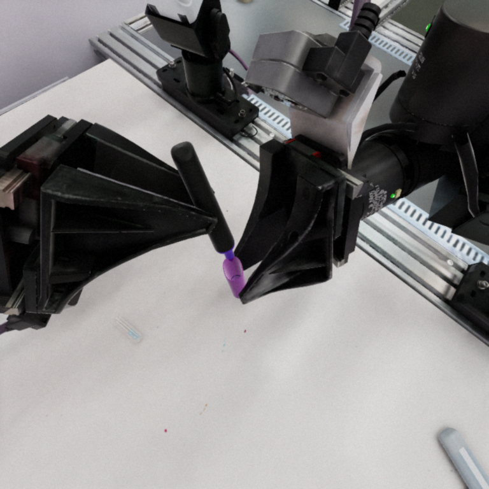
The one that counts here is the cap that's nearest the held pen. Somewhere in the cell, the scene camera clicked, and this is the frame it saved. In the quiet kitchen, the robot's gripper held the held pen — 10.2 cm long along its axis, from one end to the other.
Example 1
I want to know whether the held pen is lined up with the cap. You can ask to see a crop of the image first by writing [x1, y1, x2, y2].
[170, 210, 270, 310]
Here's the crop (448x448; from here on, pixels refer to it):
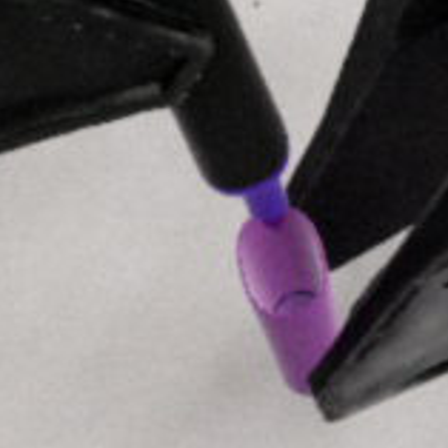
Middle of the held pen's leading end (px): [277, 226]
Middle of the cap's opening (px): [280, 258]
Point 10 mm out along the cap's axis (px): [269, 226]
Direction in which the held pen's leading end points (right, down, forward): [0.23, 0.65, 0.72]

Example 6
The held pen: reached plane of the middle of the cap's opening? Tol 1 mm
Yes
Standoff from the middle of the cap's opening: 0 mm
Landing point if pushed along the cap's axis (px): [277, 226]
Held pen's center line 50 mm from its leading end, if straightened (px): [215, 29]

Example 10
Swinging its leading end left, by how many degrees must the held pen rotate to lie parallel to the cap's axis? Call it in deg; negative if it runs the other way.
4

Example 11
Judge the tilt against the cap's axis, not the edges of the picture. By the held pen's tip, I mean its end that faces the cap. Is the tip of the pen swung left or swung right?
It's swung right.

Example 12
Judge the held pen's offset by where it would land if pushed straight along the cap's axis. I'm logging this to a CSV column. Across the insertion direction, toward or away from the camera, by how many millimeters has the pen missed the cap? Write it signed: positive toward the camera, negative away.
-8

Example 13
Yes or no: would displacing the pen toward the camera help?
Yes
